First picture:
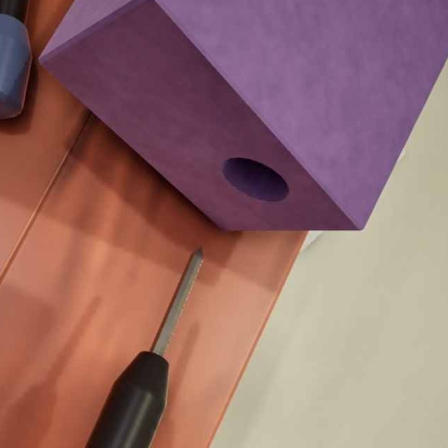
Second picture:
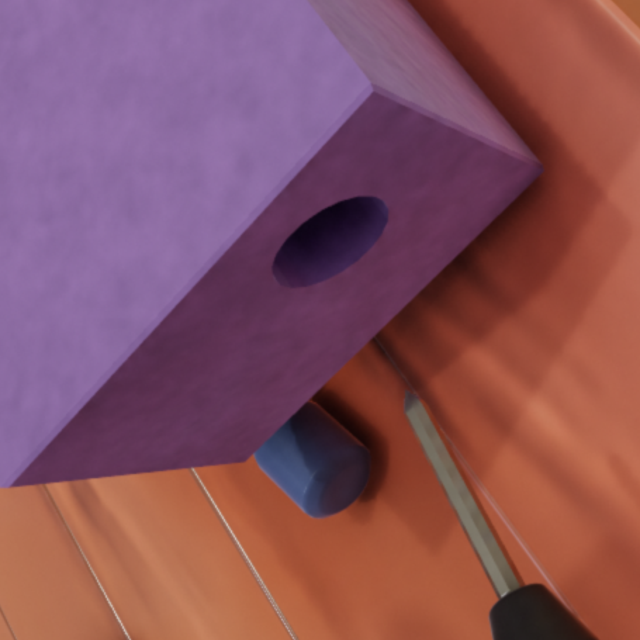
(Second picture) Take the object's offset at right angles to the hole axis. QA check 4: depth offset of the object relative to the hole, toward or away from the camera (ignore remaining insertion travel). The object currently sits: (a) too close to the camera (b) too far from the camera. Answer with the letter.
b
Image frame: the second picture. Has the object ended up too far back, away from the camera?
Yes
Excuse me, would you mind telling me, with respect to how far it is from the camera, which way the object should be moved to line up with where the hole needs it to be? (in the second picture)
Nearer the camera
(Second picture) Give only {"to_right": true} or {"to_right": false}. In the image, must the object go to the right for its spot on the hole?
{"to_right": true}
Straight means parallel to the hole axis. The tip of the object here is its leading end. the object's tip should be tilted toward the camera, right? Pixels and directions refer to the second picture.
yes
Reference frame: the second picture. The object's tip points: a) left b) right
b
